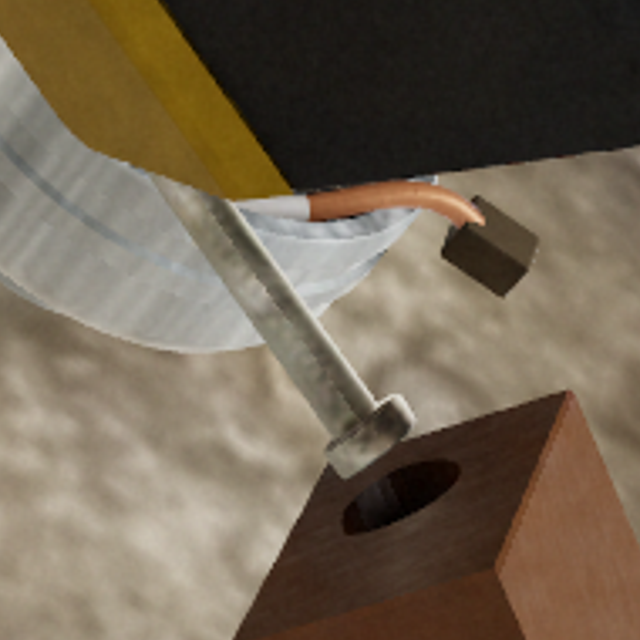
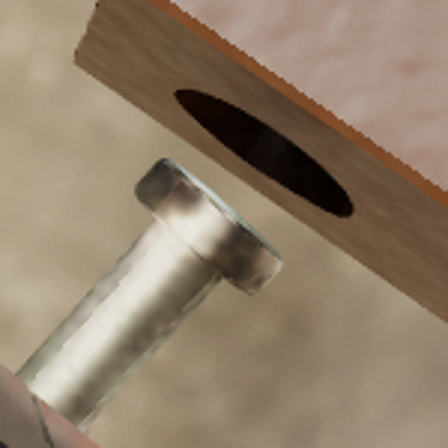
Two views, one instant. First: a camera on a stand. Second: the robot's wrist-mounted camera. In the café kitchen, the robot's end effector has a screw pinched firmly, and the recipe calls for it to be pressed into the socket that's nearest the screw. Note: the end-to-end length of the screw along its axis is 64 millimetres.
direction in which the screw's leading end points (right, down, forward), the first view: [0.57, 0.81, 0.16]
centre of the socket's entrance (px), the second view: [265, 150]
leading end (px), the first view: [382, 450]
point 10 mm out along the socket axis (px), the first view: [353, 386]
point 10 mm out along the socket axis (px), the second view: [168, 287]
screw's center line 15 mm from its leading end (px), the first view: [274, 298]
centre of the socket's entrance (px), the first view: [401, 494]
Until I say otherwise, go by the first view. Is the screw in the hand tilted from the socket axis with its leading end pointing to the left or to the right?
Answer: right
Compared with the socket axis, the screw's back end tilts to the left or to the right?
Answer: left
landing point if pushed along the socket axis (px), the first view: [402, 493]
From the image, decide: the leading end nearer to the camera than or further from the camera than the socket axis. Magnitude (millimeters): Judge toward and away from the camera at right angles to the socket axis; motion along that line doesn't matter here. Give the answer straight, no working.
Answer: 0.1 mm nearer
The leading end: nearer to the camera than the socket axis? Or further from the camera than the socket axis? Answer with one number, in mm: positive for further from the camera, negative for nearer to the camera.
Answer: -0.1
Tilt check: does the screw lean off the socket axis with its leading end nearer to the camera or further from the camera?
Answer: nearer
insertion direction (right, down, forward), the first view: [0.36, 0.87, 0.34]
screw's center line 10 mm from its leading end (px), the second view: [112, 333]
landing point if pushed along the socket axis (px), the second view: [266, 150]
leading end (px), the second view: [226, 206]
